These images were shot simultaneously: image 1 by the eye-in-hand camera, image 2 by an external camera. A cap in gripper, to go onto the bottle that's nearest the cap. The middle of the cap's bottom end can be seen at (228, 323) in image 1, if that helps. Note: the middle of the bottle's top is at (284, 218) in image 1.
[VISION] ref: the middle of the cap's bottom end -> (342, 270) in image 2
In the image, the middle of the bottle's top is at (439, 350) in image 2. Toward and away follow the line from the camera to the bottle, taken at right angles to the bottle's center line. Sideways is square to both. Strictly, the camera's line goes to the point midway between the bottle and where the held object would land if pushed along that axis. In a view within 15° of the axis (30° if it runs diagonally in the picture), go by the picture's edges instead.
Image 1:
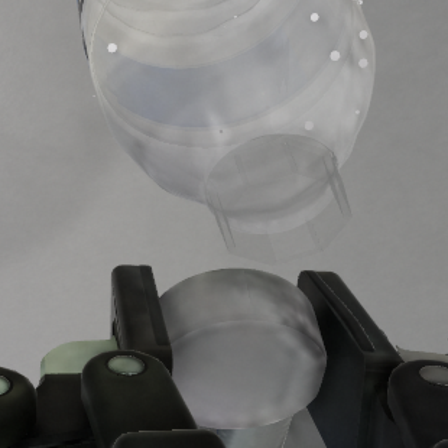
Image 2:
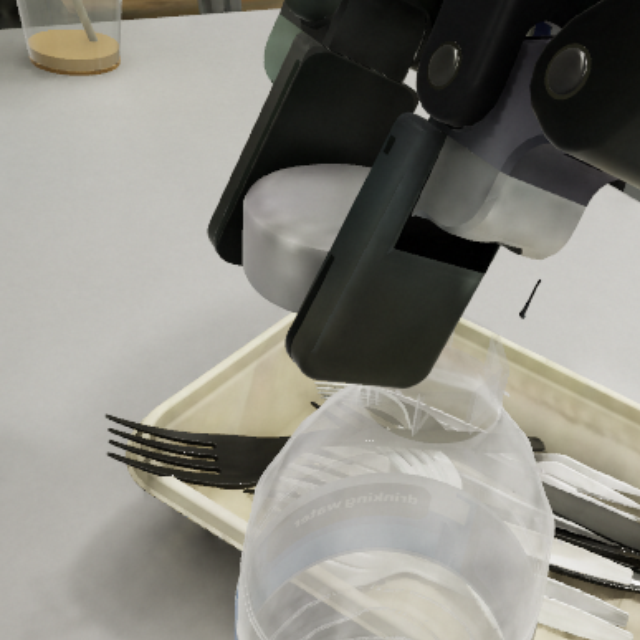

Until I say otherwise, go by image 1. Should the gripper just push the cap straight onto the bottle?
Not yet. Swing the cap's tail end 2.9 deg to the right, pivoting on its leading end. Shift the cap 15 mm to the right and 9 mm toward the viewer. Then slide it straight on.
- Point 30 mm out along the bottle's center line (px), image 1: (333, 354)
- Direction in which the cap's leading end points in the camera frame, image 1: [0.04, -0.61, 0.79]
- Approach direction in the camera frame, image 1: [-0.02, -0.62, 0.79]
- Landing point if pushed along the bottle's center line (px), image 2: (336, 330)
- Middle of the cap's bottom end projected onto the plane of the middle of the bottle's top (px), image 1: (215, 272)
